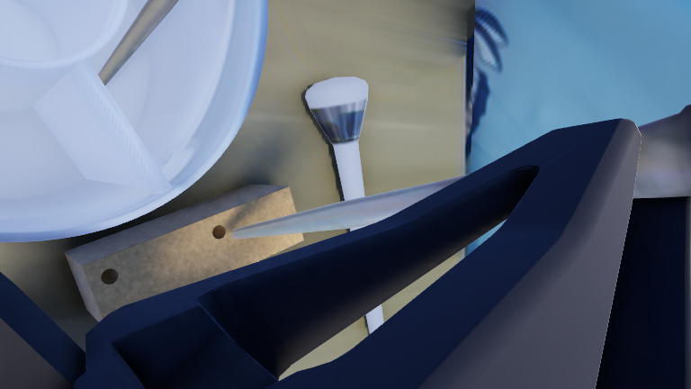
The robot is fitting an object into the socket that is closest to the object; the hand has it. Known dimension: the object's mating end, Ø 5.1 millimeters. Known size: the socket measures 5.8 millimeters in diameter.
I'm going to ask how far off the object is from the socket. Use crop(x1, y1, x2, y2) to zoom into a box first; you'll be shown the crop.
crop(170, 170, 270, 270)
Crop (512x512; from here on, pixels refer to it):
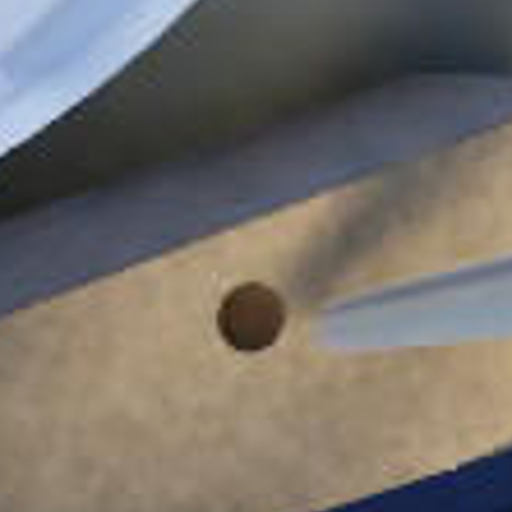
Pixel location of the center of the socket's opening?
[251, 317]
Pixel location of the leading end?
[329, 328]
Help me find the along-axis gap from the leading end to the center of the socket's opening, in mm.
20
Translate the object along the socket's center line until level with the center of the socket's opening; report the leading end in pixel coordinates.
[224, 304]
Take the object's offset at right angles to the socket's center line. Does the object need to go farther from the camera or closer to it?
Farther from the camera, by 3 mm.
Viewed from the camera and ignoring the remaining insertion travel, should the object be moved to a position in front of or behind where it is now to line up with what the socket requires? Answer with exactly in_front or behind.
behind
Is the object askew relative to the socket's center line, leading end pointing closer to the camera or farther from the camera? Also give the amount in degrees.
4° farther
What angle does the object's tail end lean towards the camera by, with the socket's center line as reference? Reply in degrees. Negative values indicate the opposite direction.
4
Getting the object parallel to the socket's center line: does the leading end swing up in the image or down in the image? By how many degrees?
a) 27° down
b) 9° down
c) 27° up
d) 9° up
d
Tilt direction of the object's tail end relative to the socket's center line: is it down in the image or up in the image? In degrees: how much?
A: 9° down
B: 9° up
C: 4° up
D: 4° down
B
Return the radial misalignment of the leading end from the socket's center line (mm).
3
